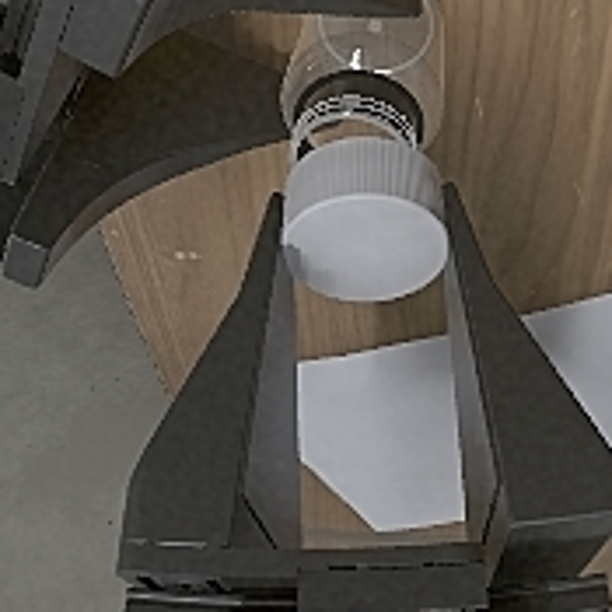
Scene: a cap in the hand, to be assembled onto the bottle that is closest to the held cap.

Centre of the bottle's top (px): [351, 165]
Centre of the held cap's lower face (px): [361, 192]
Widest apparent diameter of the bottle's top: 128 px
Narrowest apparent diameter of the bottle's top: 99 px
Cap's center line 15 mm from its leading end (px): [361, 241]
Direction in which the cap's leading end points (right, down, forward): [-0.01, -0.68, 0.74]
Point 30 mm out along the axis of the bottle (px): [336, 248]
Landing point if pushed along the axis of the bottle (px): [368, 147]
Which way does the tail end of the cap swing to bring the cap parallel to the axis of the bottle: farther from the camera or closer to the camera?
Closer
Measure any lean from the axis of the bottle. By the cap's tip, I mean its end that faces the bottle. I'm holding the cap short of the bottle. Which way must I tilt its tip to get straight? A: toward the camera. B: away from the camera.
B
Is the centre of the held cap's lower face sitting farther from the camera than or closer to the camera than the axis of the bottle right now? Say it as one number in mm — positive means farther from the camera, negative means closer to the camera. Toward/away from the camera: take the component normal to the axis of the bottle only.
-6.8
